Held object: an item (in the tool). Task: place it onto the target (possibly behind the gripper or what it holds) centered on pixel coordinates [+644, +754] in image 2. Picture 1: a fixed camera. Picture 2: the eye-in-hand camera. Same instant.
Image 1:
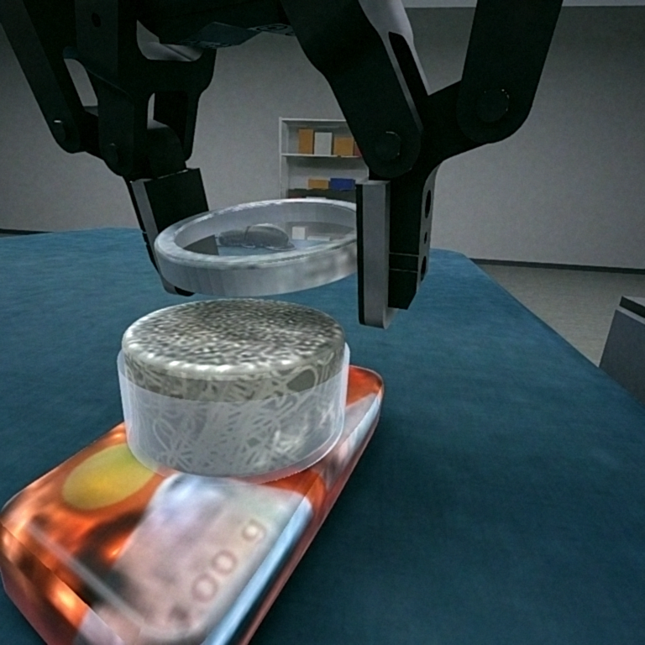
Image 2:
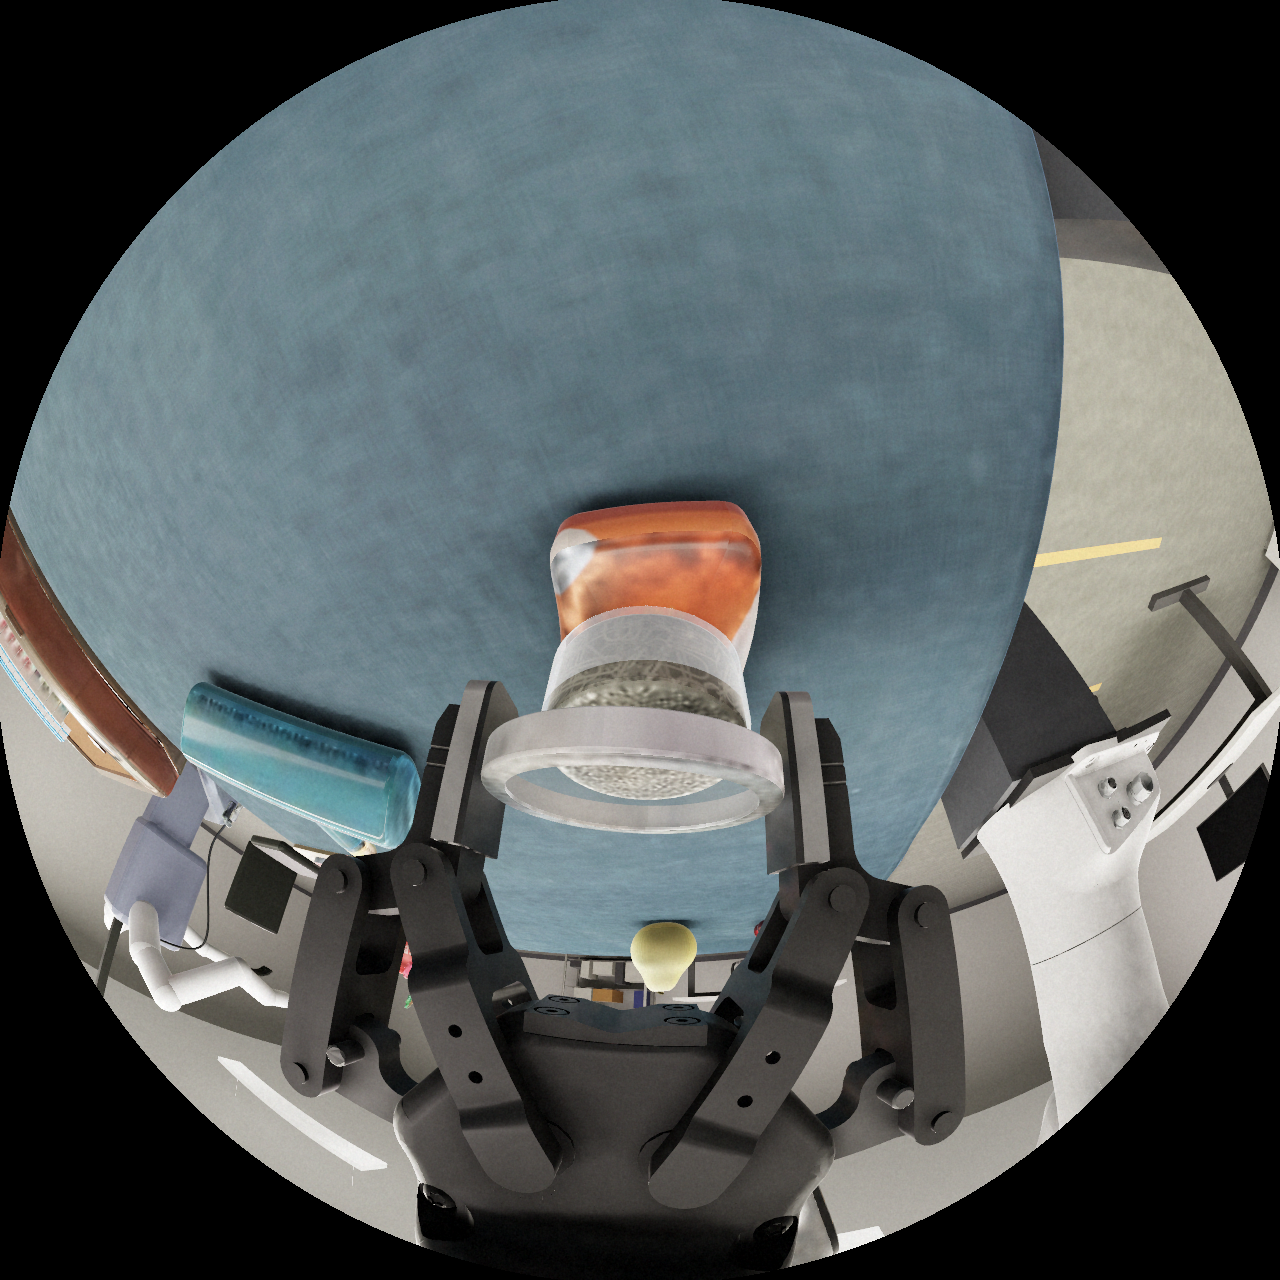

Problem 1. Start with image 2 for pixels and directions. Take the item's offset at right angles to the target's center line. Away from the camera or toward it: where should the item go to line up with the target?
Away from it
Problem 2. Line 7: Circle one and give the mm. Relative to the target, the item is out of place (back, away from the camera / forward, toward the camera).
Forward, toward the camera, 18.9 mm
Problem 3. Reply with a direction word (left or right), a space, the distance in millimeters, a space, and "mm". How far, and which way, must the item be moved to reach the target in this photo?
right 2.3 mm
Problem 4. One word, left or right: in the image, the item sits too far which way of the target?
left
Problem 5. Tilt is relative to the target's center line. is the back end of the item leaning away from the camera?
yes
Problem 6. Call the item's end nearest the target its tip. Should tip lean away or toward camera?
away
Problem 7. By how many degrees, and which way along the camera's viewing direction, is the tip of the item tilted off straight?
13° toward the camera
